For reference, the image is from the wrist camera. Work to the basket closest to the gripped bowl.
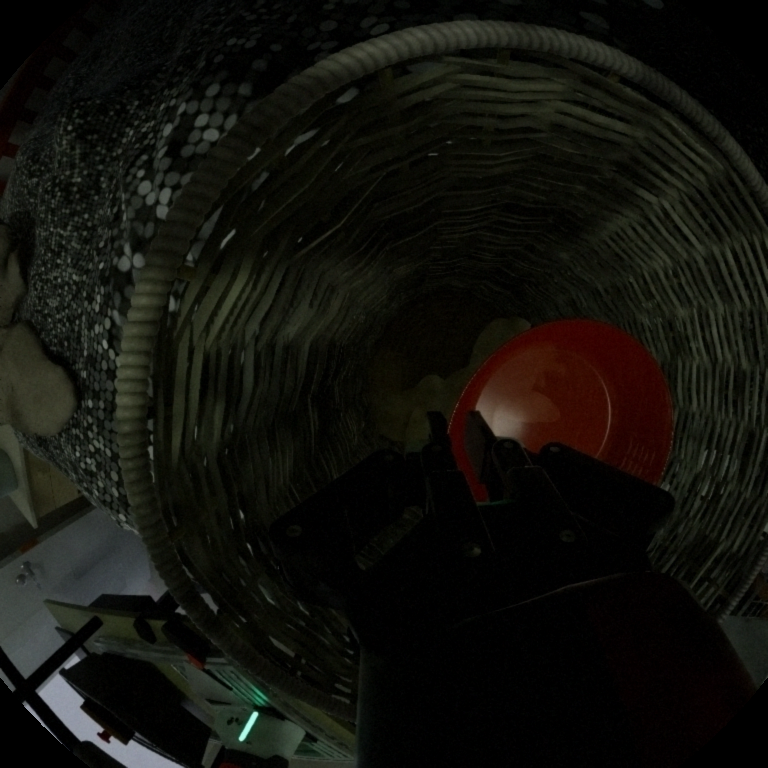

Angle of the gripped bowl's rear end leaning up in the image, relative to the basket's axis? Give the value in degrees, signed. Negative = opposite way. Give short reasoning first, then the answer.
Leading end at [544, 424]
30 mm back along its center line: [560, 441]
If it were straight, that would be at [563, 441]
The difference has a component of 0.1 px down in the image
At about 1.93 px/mm, that's 0.1 / 1.93 = 0.1 mm
Its rear end leans asin(0.1 / 30) = 0° that way
Final answer: 0

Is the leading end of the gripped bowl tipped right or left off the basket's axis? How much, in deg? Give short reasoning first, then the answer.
Leading end at [544, 424]
30 mm back along its center line: [560, 441]
If it were straight, that would be at [563, 441]
The difference has a component of 2.8 px left
At about 1.77 px/mm, that's 2.8 / 1.77 = 1.6 mm
Its rear end leans asin(1.6 / 30) = 3° that way, so its leading end points right
Final answer: 3° right

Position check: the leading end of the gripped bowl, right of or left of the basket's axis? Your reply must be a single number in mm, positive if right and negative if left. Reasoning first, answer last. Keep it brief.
Leading end at [544, 424], basket at [495, 413]
Gap along the axis ≈ 35.3 mm
Pushed straight in, it lands at [527, 409]
Its miss has a component of 31.0 px right
Scale that way ≈ 1.41 px/mm
Offset = 31.0 / 1.41 = 22.0 mm
Final answer: 22.0

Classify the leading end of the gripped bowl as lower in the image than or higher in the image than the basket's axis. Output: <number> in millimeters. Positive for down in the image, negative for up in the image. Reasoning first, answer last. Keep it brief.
Leading end at [544, 424], basket at [495, 413]
Gap along the axis ≈ 35.3 mm
Pushed straight in, it lands at [527, 409]
Its miss has a component of 4.0 px up in the image
Scale that way ≈ 1.45 px/mm
Offset = 4.0 / 1.45 = 2.8 mm
Final answer: -2.8

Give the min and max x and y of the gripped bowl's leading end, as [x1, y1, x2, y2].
[466, 343, 612, 495]

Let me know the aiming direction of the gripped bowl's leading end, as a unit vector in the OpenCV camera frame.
[0.17, -0.17, 0.97]

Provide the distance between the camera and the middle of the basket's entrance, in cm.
22.7 cm

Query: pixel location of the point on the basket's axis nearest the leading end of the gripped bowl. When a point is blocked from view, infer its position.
[508, 428]
